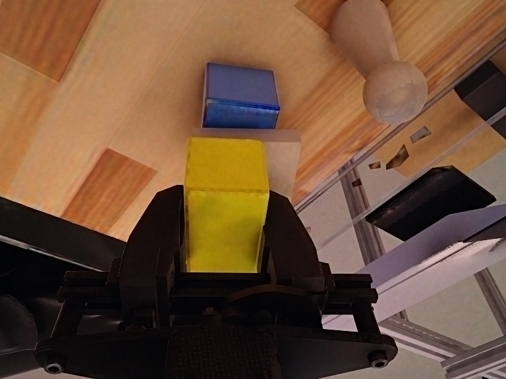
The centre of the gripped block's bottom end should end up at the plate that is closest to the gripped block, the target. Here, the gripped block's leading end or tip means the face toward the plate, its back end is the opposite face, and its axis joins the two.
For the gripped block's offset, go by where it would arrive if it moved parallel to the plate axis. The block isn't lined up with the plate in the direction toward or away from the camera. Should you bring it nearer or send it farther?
Nearer
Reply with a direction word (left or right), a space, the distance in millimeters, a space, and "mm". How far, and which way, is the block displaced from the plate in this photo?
left 9.0 mm
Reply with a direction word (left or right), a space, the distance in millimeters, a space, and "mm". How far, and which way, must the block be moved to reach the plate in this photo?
right 9.0 mm
